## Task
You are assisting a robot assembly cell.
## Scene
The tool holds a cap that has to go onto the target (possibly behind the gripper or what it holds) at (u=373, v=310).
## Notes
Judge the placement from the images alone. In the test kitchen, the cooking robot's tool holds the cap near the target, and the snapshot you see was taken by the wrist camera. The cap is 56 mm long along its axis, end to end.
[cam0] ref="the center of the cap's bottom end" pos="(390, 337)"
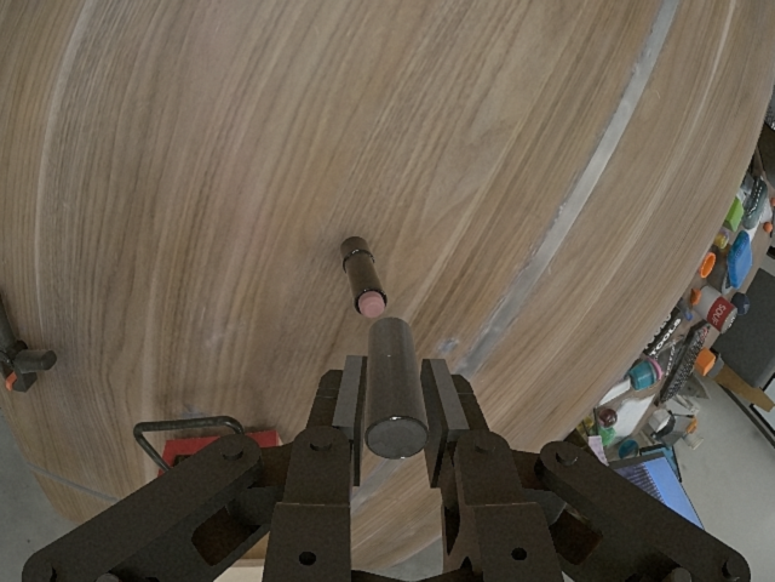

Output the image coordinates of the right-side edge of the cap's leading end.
(412, 331)

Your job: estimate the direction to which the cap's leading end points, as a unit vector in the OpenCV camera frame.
[-0.03, -0.39, 0.92]

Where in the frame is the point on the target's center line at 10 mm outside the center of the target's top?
(377, 323)

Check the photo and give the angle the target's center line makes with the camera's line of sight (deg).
35 degrees

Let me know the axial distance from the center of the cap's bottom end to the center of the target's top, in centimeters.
2.0 cm

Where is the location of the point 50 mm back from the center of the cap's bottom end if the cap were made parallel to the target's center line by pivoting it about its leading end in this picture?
(425, 435)

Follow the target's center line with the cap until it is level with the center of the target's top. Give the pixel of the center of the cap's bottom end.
(381, 310)

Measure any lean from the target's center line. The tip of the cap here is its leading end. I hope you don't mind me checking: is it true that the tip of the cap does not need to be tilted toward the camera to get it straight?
No

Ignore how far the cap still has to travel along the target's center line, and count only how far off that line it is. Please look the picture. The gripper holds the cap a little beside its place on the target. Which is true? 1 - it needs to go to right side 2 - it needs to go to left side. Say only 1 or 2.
2

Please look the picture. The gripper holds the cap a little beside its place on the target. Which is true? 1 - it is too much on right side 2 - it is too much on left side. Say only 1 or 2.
1

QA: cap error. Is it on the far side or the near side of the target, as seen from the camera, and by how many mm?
Far side, 1 mm

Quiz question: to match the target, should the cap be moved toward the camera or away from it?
Toward it

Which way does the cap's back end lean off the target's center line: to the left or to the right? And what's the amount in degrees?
left, 8 degrees
